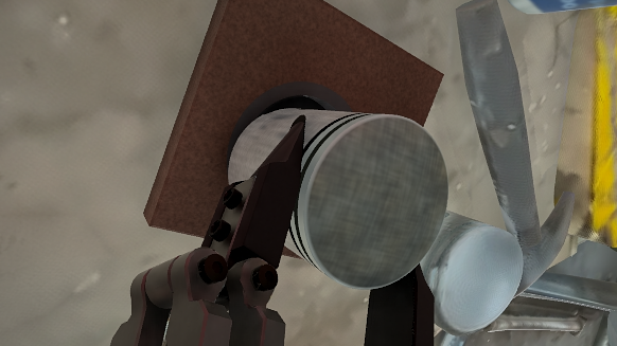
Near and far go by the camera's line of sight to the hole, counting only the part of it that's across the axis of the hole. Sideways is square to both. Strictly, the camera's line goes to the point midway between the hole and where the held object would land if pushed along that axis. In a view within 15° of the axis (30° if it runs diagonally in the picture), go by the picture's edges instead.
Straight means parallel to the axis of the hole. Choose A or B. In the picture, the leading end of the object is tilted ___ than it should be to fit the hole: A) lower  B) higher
A
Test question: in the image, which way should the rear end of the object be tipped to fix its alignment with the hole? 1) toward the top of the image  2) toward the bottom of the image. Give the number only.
2
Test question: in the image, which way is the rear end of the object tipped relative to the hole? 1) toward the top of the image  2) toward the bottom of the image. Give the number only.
1
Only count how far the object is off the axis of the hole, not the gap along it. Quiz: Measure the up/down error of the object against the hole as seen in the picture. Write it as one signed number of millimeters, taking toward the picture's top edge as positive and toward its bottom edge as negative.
-7.4 mm
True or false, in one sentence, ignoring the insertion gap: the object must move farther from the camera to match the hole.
True, it must move farther from the camera.
